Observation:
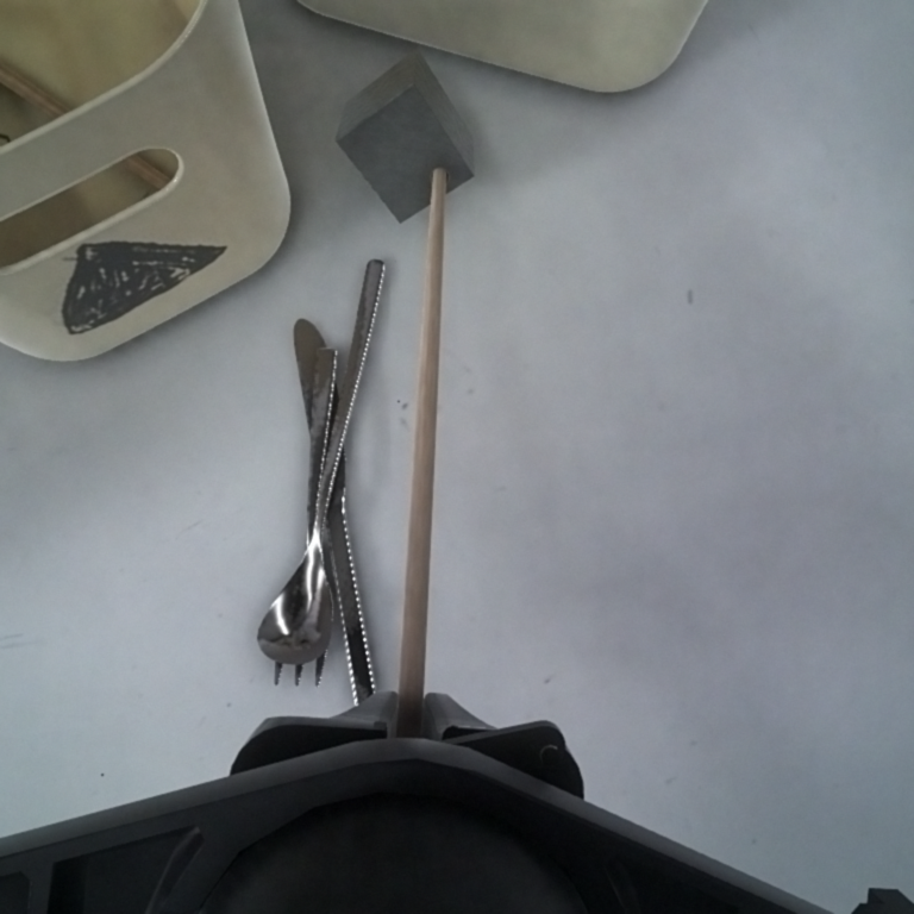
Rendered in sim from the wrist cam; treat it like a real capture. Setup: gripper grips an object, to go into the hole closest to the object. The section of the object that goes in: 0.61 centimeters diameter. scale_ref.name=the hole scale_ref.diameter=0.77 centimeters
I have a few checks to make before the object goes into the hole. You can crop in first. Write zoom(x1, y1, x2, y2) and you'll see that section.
zoom(370, 90, 490, 210)
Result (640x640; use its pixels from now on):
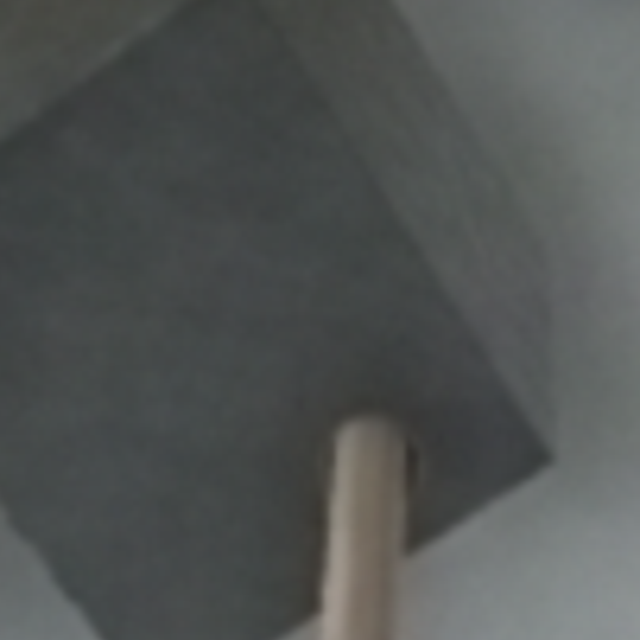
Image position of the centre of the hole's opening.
[372, 467]
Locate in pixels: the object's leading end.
[371, 440]
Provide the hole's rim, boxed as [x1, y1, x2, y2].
[326, 421, 418, 513]
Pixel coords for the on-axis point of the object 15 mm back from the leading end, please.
[364, 570]
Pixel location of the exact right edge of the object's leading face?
[405, 443]
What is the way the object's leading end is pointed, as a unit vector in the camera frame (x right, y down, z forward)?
[0.03, -0.88, 0.47]
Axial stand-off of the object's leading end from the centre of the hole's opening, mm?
3.7 mm
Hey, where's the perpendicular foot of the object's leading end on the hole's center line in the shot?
[371, 489]
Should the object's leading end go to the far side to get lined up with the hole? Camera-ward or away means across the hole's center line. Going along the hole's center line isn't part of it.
yes
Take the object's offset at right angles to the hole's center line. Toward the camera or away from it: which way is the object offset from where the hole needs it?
Toward
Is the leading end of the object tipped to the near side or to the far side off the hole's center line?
near side
